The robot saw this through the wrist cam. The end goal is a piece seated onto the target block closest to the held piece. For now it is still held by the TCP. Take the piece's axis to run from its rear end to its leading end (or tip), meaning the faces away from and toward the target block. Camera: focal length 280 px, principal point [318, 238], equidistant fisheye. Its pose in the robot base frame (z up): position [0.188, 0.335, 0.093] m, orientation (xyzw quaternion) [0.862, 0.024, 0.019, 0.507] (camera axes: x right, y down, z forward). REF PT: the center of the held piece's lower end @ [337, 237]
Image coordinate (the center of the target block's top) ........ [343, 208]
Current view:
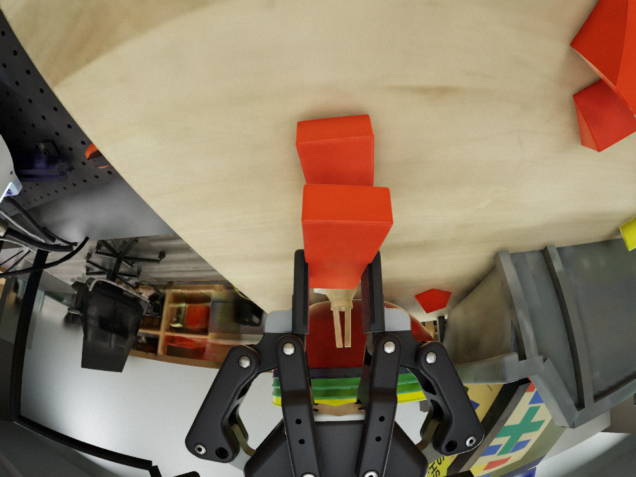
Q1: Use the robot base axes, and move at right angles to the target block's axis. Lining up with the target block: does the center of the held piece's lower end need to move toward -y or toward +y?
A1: +y
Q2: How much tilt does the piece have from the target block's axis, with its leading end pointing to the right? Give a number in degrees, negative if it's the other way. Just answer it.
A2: 2
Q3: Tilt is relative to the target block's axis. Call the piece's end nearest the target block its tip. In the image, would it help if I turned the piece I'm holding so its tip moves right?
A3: No
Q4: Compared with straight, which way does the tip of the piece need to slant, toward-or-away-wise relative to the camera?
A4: Away from the camera
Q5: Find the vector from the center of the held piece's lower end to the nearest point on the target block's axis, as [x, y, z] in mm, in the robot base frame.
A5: [2.9, 4.6, 0.0]
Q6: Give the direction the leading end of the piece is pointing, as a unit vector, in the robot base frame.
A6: [0.03, 0.10, -0.99]
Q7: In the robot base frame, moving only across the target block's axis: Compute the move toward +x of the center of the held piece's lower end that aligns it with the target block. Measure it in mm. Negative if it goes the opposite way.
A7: 2.9
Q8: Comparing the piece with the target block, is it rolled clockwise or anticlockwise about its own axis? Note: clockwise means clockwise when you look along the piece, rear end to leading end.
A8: Clockwise
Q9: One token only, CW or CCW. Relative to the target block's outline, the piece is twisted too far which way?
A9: CW
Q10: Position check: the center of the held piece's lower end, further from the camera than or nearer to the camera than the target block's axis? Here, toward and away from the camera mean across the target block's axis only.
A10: Further
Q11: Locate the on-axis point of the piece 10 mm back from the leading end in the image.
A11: [337, 257]
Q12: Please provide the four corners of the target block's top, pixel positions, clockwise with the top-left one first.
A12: [293, 143], [376, 135], [371, 247], [323, 251]
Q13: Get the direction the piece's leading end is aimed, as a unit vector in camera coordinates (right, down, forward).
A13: [0.02, -0.92, 0.40]
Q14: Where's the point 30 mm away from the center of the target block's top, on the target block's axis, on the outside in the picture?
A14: [347, 265]
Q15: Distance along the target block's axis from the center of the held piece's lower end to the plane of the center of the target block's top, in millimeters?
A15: 13.5 mm
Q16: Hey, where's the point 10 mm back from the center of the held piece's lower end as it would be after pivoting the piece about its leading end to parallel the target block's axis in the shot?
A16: [338, 256]
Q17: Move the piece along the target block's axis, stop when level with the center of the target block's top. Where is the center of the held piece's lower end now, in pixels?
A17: [336, 213]
